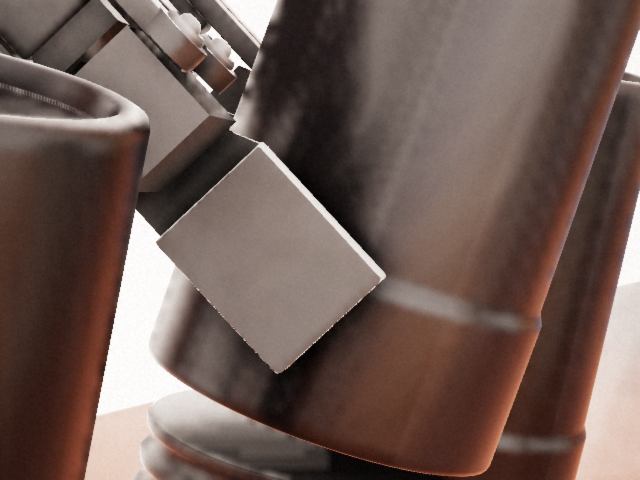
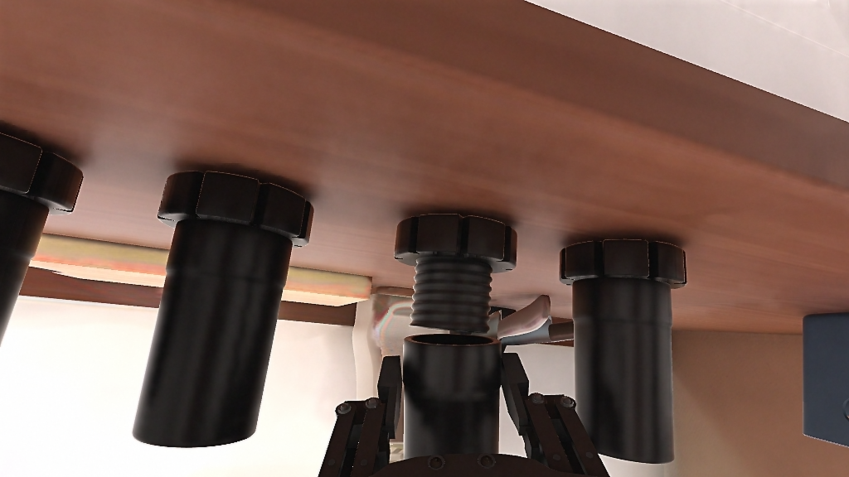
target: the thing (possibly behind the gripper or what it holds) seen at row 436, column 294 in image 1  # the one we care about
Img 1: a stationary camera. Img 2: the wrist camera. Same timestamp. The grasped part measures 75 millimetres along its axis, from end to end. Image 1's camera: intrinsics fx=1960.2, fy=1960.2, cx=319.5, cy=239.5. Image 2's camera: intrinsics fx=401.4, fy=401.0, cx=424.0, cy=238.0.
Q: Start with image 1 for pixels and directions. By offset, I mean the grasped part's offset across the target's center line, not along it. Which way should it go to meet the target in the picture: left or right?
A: Left

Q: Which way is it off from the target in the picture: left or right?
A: Right

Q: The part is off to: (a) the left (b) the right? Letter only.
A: b

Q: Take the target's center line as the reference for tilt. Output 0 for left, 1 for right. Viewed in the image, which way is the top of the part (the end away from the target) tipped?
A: 1

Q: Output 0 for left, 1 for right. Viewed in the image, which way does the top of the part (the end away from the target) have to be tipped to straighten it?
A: 0

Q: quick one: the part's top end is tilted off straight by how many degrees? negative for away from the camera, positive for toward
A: -3°

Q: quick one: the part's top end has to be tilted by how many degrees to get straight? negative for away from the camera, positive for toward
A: +3°

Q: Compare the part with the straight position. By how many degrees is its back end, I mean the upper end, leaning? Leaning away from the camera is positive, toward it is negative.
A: +3°

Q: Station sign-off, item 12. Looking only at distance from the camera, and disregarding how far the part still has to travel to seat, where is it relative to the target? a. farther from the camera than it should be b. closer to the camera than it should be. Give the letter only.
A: a

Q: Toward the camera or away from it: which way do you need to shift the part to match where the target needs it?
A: Toward
